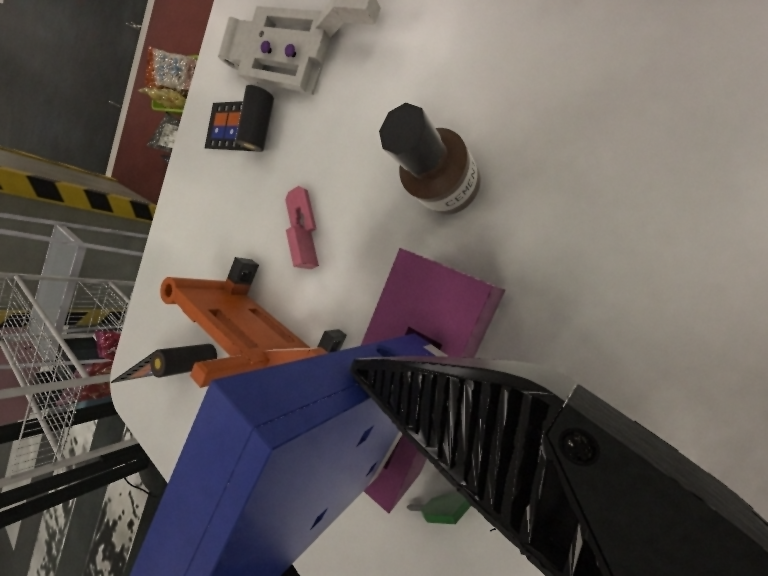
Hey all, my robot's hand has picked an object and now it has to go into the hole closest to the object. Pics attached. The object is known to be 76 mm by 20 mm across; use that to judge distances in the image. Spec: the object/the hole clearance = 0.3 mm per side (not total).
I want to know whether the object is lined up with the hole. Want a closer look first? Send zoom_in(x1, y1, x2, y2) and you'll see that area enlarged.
zoom_in(100, 146, 530, 576)
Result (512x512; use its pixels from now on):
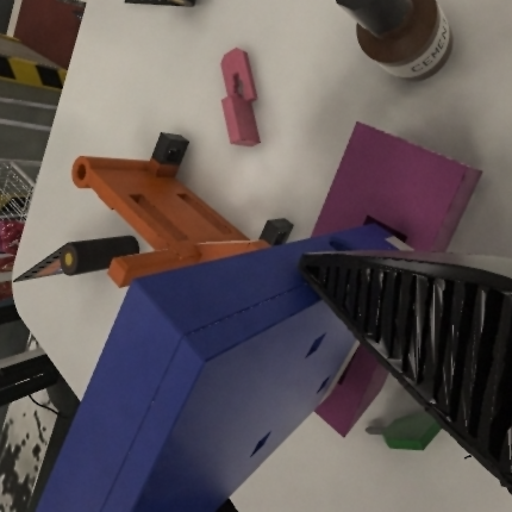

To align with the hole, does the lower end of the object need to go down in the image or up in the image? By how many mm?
Up, 1 mm

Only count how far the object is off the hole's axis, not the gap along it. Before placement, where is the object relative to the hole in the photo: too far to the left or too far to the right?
It's too far to the right.

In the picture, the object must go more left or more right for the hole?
More left

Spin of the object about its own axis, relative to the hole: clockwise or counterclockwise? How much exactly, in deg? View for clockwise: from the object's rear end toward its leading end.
Clockwise, 5.7°
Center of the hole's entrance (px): (354, 300)
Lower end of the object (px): (352, 309)
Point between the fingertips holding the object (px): (216, 336)
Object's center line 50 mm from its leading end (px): (283, 356)
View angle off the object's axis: 30.7°
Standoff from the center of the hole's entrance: 8 mm
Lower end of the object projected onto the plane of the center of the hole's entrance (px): (359, 304)
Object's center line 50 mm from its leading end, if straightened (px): (282, 355)
